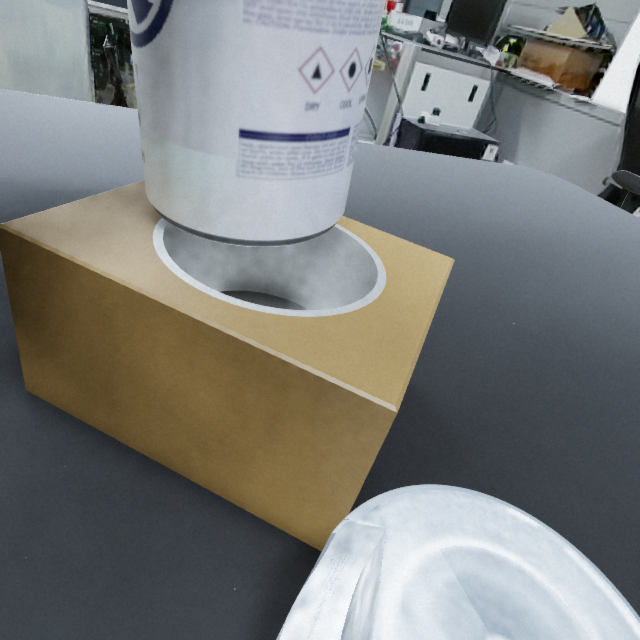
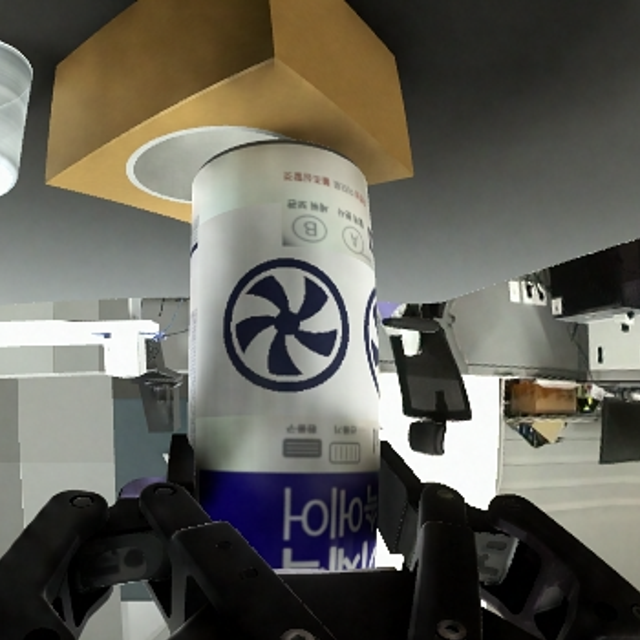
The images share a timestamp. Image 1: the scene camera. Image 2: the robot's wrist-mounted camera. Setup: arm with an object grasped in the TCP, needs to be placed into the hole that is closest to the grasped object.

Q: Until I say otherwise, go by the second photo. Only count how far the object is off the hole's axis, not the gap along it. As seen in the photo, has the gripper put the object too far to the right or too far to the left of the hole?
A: It has put it too far to the right.

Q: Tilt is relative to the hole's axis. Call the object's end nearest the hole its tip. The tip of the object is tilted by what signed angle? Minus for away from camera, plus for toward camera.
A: -6°

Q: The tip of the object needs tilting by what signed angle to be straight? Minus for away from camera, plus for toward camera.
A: +6°

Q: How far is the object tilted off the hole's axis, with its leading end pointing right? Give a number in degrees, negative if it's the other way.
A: 1

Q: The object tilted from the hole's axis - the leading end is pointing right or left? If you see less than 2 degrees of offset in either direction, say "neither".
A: neither

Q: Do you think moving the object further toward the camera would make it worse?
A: Yes

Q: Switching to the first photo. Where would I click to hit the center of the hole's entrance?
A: x=275, y=247

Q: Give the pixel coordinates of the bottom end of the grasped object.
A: x=248, y=200

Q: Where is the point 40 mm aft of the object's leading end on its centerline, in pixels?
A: x=256, y=55

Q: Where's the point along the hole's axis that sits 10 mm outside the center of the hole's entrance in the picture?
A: x=281, y=216

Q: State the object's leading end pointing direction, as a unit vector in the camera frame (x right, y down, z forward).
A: [-0.15, 0.77, 0.62]

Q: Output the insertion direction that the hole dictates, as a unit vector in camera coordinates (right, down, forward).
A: [-0.23, 0.80, 0.56]

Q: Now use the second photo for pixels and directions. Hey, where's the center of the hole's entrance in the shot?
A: x=222, y=172

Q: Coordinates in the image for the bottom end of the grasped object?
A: x=279, y=184

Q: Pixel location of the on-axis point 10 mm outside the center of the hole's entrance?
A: x=223, y=197

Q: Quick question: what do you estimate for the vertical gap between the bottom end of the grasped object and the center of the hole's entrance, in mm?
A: 5.9 mm

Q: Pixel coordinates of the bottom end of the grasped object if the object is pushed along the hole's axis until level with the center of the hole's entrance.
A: x=278, y=169

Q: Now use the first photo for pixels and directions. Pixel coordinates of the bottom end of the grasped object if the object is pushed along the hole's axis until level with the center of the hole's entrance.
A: x=246, y=217

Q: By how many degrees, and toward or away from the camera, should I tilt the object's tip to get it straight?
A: 4 degrees, toward the camera.

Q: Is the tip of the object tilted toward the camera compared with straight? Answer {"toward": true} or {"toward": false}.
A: {"toward": false}
